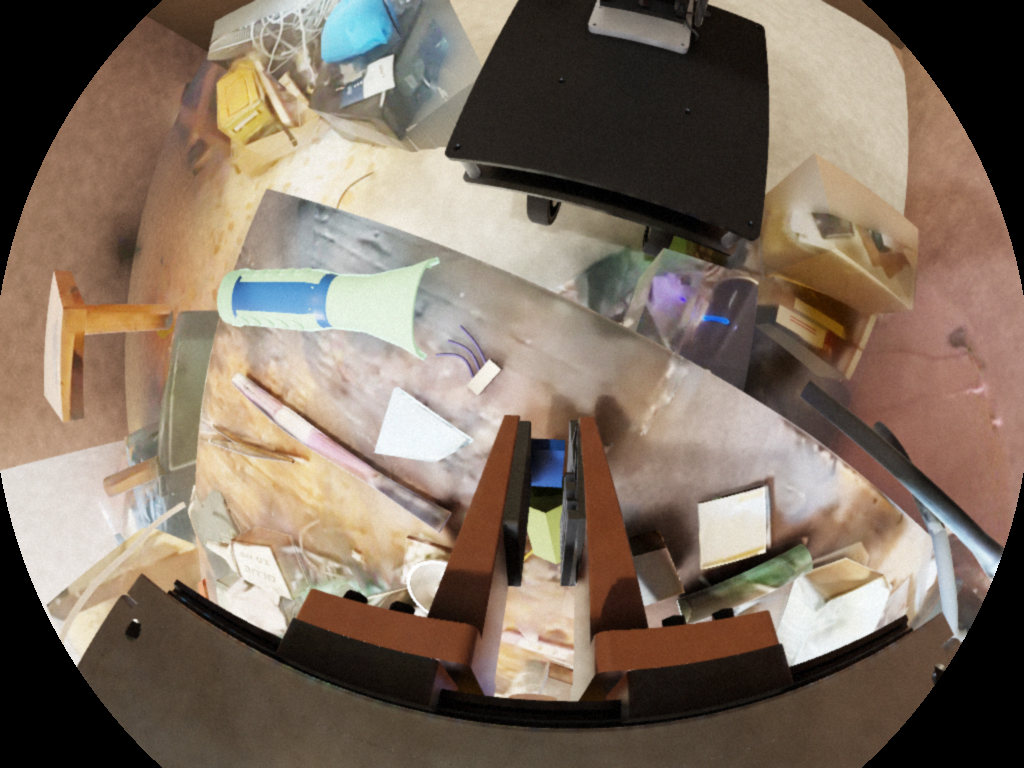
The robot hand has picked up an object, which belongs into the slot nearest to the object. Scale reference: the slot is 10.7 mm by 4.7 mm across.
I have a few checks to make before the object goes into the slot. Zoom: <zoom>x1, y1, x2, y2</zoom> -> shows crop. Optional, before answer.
<zoom>490, 430, 610, 550</zoom>
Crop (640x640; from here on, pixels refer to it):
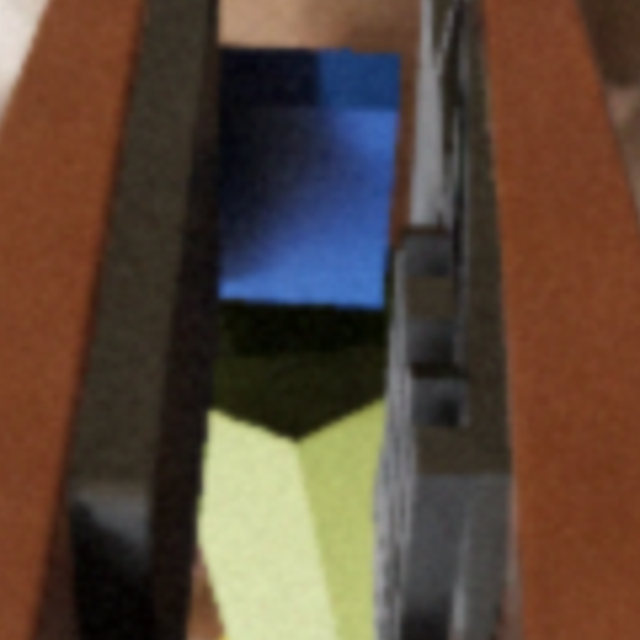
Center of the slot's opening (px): [303, 326]
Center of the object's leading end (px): [298, 274]
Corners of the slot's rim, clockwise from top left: [221, 306], [389, 293], [389, 346], [215, 359]
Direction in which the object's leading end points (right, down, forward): [0.06, 0.77, 0.64]
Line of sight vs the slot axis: 46 deg
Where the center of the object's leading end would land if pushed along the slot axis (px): [312, 347]
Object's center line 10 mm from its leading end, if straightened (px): [272, 145]
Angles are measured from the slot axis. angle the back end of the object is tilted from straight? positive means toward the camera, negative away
+13°
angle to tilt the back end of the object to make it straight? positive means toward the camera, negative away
-13°
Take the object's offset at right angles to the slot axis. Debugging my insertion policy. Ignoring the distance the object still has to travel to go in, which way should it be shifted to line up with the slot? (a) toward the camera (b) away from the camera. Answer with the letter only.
b
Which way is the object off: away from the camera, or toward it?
toward
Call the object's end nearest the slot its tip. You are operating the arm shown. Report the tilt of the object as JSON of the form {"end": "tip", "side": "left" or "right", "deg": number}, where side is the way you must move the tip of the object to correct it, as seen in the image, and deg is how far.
{"end": "tip", "side": "right", "deg": 7}
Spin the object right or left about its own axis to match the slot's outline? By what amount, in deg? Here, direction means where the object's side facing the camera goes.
2 deg right
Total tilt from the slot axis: 15 deg
